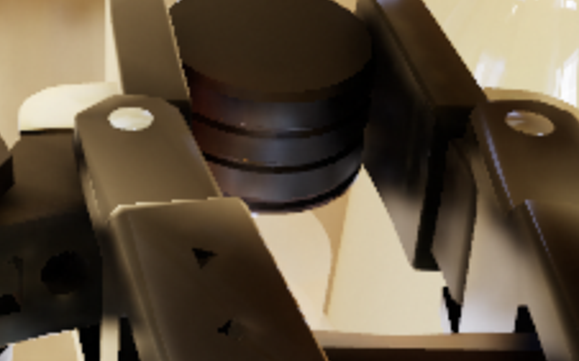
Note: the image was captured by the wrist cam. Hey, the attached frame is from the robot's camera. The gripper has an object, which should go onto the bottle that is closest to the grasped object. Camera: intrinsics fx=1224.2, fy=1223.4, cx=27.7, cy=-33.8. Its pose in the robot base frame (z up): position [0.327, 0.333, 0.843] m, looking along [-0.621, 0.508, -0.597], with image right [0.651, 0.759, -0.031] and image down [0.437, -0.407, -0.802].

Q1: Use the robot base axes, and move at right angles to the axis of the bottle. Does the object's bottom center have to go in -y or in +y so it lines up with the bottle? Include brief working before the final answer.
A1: Move right ≈ 0.1 mm, along [0.80, 0.60, 0.00]
Move away from the camera ≈ -5.0 mm, along [-0.60, 0.80, 0.00]
y: 0.1 × 0.6 + -5.0 × 0.8 = -3.9 mm
Answer: -y

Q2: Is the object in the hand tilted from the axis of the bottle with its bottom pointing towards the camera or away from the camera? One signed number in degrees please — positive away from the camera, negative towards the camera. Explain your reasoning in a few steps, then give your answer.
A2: Bottom at (253, 146)
10 mm back along its center line: (260, 87)
If it were straight, that would be at (259, 94)
The difference has a component of 6.9 px away from the camera
At about 4.91 px/mm, that's 6.9 / 4.91 = 1.4 mm
Its tail end leans asin(1.4 / 10) = 8° that way, so its bottom points towards the camera
Answer: -8

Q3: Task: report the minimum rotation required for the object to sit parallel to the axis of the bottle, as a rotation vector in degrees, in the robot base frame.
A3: [6, 5, 0]

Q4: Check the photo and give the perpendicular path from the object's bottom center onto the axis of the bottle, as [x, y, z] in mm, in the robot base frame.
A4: [3.1, -4.0, 0.0]

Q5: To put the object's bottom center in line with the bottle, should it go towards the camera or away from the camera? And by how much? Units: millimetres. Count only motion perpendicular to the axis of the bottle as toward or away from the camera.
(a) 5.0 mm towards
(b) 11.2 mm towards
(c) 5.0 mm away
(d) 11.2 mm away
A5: a

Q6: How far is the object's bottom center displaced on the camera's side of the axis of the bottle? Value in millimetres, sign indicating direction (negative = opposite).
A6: -5.0

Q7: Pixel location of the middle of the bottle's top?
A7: (243, 245)

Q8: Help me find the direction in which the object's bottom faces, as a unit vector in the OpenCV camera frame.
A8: [0.00, 0.88, 0.48]

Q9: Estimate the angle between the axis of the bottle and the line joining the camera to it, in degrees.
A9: 41 degrees

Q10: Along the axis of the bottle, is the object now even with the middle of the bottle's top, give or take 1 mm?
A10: No

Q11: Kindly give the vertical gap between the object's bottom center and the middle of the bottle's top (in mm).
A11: 15.1 mm

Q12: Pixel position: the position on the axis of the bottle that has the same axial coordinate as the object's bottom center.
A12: (251, 172)

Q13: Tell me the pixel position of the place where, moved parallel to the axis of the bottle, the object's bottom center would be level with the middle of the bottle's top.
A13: (245, 219)

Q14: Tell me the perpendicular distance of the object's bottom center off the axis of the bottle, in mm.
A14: 5.0 mm
